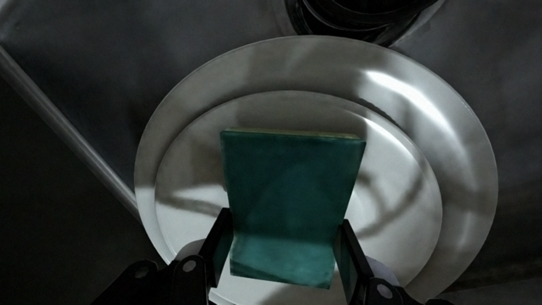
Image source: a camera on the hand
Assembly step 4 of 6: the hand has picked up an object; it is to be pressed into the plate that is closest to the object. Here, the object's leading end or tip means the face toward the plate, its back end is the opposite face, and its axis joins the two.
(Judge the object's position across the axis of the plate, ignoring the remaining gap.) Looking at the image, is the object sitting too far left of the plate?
Yes
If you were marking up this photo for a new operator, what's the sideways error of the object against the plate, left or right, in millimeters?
Left, 1.5 mm
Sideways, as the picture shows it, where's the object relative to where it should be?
Too far left
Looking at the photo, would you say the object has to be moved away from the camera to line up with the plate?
Yes
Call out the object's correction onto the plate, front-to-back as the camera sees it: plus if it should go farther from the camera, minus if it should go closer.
+29.2 mm
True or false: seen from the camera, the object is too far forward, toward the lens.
True
